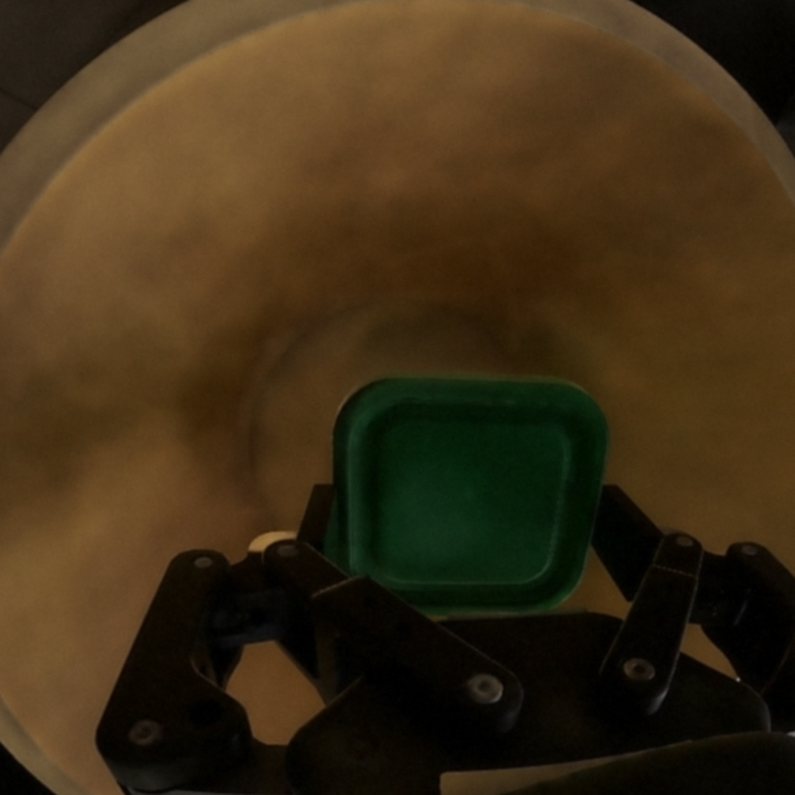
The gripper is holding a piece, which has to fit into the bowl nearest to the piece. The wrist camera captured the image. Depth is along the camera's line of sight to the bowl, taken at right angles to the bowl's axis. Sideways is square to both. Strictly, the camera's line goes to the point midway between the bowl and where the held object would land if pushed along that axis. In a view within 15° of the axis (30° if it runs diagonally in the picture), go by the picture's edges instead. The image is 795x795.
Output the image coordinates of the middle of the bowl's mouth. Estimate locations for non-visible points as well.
(460, 522)

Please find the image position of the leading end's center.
(467, 499)

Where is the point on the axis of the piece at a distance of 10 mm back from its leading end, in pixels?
(470, 513)

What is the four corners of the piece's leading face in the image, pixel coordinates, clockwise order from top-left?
(333, 368), (609, 379), (568, 600), (338, 598)

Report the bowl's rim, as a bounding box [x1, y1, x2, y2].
[108, 161, 713, 749]

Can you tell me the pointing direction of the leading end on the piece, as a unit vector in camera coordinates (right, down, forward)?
[0.06, -0.33, 0.94]

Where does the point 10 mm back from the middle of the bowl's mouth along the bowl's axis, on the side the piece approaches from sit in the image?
(469, 535)

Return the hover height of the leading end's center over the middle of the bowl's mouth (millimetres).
11 mm

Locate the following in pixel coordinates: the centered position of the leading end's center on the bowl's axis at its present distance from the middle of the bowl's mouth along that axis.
(470, 536)

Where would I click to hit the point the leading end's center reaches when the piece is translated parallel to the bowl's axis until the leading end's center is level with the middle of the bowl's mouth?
(456, 487)

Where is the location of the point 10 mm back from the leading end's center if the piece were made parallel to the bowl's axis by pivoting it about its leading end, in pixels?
(477, 512)

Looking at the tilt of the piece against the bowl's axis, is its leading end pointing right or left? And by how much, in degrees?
right, 12°

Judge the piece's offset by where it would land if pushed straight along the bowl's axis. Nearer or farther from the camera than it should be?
nearer

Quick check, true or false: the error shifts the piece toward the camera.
True

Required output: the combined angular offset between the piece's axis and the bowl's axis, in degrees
13°
